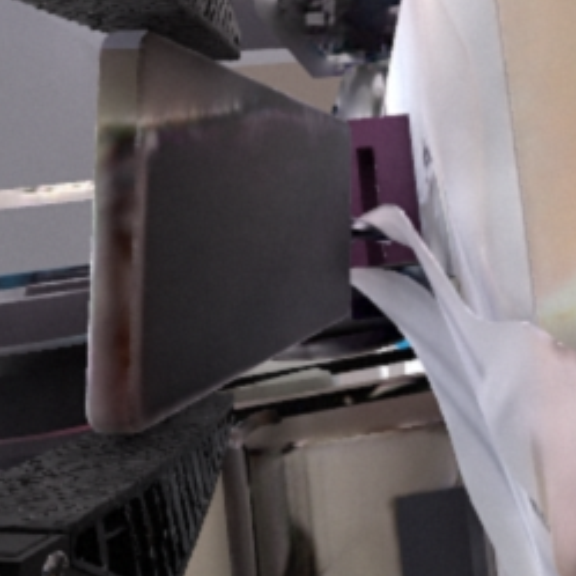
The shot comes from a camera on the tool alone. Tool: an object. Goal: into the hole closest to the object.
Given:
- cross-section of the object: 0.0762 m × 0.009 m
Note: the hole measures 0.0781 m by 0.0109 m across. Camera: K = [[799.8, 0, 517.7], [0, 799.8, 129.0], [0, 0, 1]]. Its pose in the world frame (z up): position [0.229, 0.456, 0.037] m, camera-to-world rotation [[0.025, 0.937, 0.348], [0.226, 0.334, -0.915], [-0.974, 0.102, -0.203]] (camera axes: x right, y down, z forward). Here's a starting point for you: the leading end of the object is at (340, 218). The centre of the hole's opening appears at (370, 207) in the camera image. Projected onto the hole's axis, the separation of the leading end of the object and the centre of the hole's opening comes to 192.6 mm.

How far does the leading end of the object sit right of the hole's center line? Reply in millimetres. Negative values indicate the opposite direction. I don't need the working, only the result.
-14.1
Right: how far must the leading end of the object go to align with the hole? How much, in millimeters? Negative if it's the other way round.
14.1
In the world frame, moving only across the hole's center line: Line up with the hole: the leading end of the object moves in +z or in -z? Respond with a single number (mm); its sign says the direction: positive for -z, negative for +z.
14.8
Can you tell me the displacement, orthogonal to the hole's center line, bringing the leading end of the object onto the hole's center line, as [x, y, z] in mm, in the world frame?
[-4.3, -2.1, -14.8]
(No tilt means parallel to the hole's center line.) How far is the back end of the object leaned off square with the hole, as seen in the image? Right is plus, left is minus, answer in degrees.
-13°
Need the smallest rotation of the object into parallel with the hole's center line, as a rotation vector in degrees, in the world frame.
[-11, -5, -1]
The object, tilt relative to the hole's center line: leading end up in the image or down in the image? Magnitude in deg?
Up, 1 degree
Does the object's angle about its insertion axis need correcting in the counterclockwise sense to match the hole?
Yes.
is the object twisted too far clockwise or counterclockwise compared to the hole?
clockwise
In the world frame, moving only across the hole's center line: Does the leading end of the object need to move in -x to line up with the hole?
Yes
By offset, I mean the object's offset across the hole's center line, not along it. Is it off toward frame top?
No
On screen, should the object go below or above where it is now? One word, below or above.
above
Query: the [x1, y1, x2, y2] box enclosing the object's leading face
[328, 127, 351, 310]
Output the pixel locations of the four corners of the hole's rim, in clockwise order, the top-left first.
(355, 147), (373, 145), (386, 268), (368, 270)
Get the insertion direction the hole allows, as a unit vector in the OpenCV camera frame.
[-0.19, 0.11, 0.98]
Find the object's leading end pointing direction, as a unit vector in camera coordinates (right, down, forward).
[0.03, 0.10, 0.99]
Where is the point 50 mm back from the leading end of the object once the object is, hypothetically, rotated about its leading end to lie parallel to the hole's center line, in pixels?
(336, 218)
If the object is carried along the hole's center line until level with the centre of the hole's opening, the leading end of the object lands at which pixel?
(347, 217)
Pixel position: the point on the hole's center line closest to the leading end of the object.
(376, 201)
